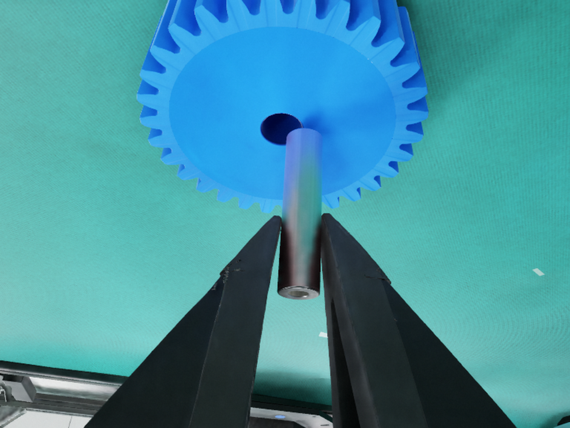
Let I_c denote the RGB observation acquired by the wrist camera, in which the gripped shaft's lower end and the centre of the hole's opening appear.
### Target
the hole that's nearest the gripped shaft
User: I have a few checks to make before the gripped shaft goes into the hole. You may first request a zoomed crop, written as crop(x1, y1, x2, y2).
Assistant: crop(220, 70, 420, 270)
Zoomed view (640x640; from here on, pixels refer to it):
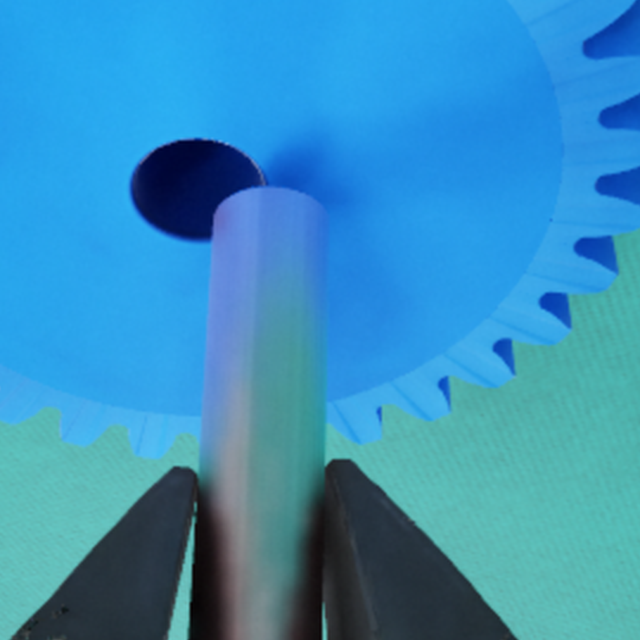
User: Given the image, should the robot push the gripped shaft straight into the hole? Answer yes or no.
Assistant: No. Tilt the gripped shaft's back end 10° nearer to the camera, pivoting on its leading end. Move the gripped shaft 8 mm to the left and 2 mm further from the camera. Then slide it straight in.
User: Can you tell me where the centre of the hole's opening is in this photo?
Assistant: (198, 192)
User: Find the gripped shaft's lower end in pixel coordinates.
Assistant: (271, 219)
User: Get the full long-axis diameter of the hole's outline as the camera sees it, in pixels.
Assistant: 129
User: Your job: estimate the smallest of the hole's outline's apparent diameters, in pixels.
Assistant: 97
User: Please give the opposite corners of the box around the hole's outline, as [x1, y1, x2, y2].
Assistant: [134, 142, 263, 239]
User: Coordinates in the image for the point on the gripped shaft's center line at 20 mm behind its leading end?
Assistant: (264, 387)
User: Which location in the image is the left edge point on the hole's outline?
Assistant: (133, 190)
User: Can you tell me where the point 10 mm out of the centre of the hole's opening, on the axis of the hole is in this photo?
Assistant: (194, 259)
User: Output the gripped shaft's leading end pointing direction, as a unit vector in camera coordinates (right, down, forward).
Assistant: [0.05, -0.89, 0.45]
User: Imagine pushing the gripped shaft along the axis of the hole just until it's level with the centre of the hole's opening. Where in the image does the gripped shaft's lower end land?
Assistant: (272, 181)
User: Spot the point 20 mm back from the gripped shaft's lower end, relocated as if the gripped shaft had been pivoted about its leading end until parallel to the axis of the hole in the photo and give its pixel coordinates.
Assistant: (269, 365)
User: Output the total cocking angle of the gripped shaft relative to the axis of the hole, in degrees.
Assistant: 10
